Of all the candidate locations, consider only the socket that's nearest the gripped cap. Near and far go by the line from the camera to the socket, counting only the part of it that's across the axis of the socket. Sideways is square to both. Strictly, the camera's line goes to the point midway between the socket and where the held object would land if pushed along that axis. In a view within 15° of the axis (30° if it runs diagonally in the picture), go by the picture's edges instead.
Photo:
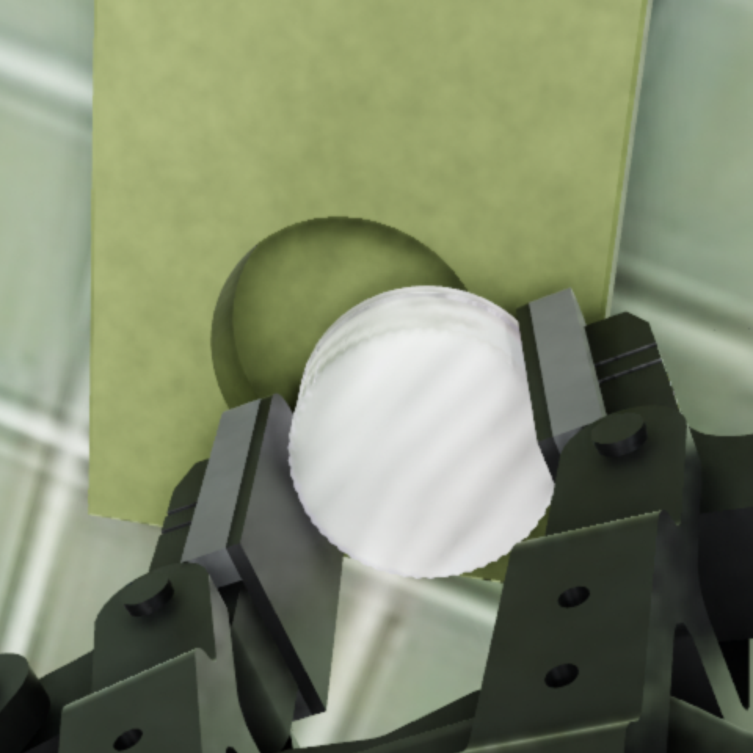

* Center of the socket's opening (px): (346, 355)
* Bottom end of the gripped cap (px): (427, 407)
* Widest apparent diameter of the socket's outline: 284 px
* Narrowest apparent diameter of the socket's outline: 260 px
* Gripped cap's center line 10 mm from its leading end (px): (425, 439)
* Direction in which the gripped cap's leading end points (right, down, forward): [0.05, -0.37, 0.93]
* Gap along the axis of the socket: 3 mm
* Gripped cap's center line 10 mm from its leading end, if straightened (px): (412, 437)
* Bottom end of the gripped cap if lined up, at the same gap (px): (341, 362)
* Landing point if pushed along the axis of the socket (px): (431, 399)
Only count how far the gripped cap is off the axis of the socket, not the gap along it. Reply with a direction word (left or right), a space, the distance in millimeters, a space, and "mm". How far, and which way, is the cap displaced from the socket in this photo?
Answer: right 12 mm
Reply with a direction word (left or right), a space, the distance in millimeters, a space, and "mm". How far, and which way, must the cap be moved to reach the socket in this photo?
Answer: left 12 mm
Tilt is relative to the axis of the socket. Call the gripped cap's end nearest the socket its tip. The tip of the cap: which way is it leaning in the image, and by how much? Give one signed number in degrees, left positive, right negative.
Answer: 8°
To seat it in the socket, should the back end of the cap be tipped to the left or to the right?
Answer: left
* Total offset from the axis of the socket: 12 mm
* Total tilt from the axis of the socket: 9°
